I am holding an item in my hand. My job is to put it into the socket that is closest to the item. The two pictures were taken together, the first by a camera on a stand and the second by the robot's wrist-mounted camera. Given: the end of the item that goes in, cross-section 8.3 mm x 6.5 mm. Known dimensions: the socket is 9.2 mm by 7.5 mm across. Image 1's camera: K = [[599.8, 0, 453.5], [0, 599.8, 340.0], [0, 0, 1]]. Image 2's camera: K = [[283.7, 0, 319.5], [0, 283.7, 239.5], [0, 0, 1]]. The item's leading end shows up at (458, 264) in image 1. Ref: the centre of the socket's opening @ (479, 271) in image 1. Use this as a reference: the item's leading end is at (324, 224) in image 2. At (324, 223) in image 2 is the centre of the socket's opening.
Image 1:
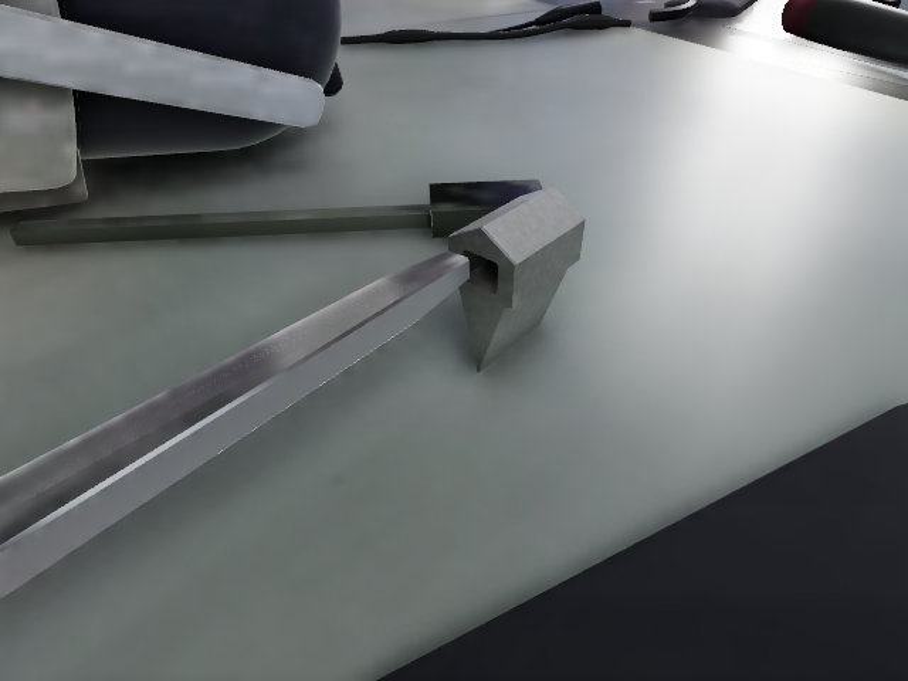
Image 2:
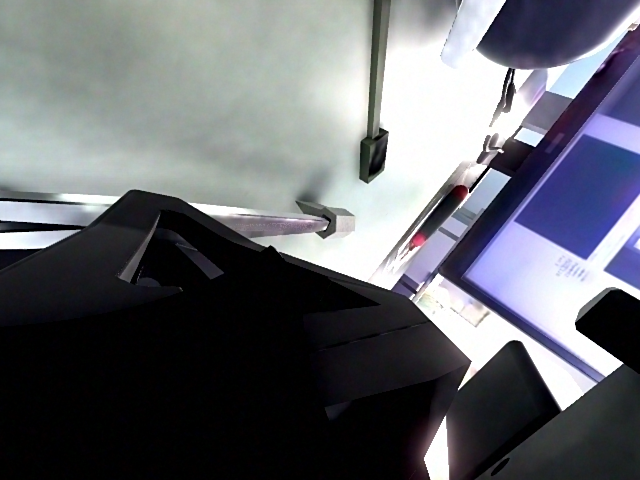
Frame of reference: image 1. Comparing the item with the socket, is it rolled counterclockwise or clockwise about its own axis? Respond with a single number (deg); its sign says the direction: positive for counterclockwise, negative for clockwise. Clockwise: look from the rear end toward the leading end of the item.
3.8
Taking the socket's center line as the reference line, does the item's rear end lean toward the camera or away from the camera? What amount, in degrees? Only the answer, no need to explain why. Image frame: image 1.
Away, 0.1°
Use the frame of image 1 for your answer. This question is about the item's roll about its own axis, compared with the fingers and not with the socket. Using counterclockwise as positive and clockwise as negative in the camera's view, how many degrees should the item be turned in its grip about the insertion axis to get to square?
-5.4°
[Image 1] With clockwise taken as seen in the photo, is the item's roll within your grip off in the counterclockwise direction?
Yes
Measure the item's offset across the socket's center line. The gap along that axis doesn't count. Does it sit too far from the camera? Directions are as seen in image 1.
No.
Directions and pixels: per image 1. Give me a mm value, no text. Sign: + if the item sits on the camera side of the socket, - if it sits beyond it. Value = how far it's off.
1.2
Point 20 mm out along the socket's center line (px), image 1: (409, 316)
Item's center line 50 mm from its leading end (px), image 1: (232, 398)
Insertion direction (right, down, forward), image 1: [0.66, -0.47, 0.58]
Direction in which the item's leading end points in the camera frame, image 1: [0.67, -0.47, 0.58]
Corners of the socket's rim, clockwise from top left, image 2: (323, 213), (331, 220), (324, 232), (316, 226)
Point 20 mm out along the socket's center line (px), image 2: (304, 223)
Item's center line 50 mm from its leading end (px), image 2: (263, 223)
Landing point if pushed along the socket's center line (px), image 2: (329, 224)
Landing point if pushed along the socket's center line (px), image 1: (474, 255)
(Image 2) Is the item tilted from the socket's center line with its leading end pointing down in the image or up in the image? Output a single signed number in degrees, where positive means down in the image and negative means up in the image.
0.2
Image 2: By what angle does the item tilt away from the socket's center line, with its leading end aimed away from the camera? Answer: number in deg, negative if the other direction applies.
0.3
